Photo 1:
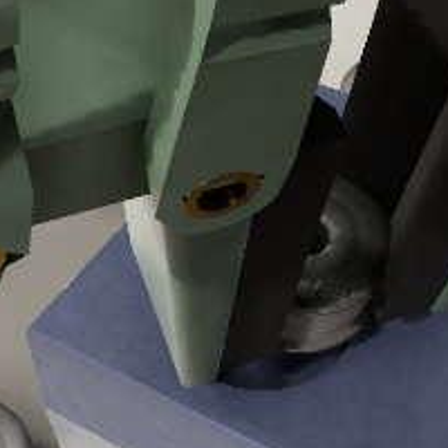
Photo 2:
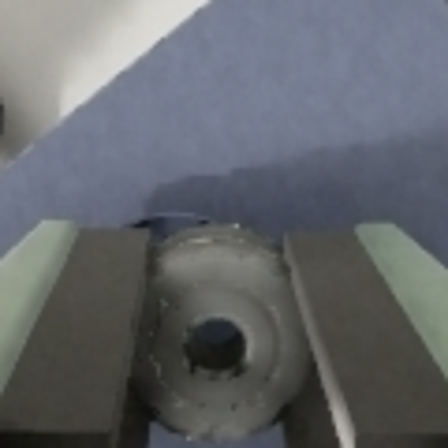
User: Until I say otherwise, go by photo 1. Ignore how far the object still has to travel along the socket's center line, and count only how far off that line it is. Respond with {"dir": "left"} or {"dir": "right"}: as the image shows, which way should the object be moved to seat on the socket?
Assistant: {"dir": "left"}

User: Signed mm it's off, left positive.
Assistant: -4.5 mm

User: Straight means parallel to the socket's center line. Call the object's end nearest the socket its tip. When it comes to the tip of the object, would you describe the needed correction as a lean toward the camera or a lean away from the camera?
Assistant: Toward

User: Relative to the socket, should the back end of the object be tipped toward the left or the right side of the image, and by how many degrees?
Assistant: Toward the left side, 4 degrees

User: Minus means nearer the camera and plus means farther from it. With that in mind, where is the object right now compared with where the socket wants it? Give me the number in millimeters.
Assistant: +2.3 mm

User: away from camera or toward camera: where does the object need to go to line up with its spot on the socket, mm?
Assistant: toward camera, 2.3 mm

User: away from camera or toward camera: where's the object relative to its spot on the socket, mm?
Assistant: away from camera, 2.3 mm
